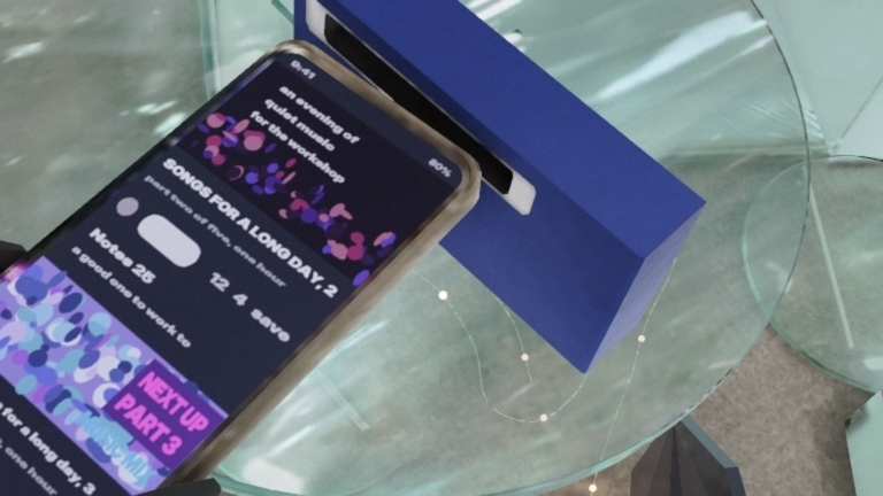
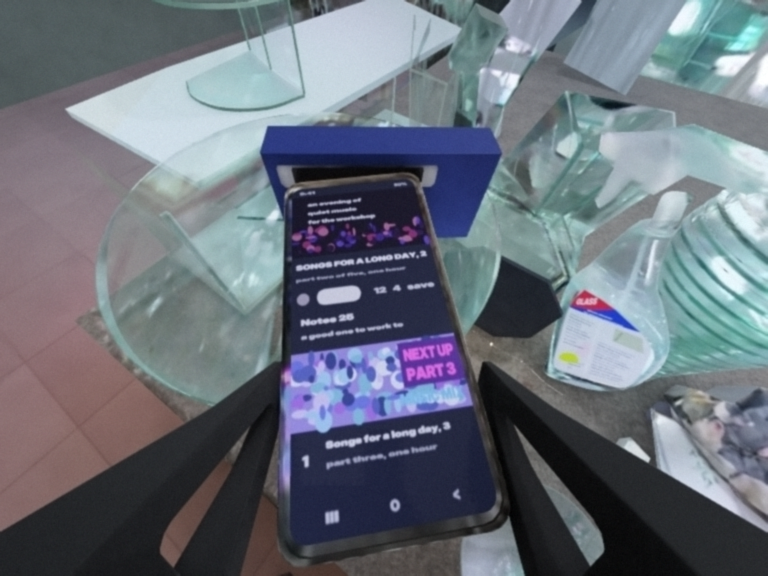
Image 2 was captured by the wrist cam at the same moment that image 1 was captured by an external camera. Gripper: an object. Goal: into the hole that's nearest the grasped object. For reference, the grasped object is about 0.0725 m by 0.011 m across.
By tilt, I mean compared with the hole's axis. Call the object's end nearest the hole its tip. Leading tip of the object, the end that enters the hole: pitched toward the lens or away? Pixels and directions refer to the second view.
Toward the lens
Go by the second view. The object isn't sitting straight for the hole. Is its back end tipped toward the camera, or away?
Away
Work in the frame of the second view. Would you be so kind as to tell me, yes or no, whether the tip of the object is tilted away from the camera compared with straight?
No
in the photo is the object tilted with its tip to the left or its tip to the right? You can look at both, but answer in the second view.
left
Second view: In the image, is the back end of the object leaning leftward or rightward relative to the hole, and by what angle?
Rightward, 5°
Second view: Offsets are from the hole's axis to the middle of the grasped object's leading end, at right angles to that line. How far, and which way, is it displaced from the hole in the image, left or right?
3.3 mm left
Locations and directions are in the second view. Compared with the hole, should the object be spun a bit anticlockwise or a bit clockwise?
clockwise
